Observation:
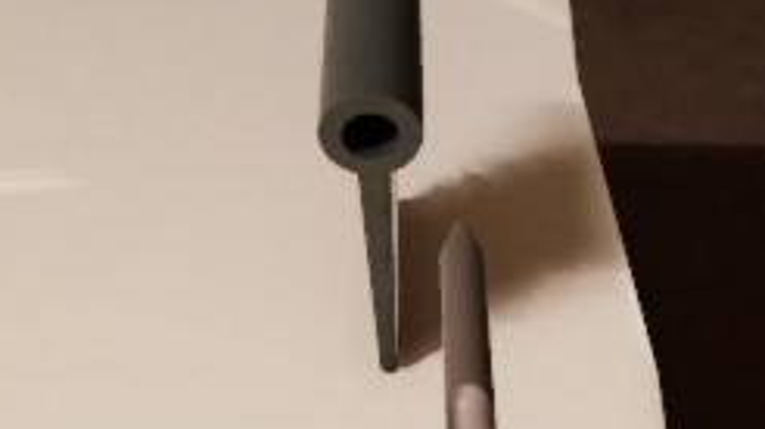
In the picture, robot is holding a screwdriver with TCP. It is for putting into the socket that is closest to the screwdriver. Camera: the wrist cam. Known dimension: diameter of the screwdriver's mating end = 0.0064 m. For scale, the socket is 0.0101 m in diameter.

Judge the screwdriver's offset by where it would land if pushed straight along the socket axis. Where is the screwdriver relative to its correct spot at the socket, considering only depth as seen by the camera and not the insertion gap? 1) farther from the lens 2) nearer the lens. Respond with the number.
2

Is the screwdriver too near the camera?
Yes

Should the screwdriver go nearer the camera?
No

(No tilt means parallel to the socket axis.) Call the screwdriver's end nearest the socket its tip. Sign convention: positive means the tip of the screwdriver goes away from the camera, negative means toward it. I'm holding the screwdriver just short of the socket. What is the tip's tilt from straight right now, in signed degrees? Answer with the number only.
8

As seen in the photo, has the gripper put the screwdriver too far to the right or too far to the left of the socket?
It has put it too far to the right.
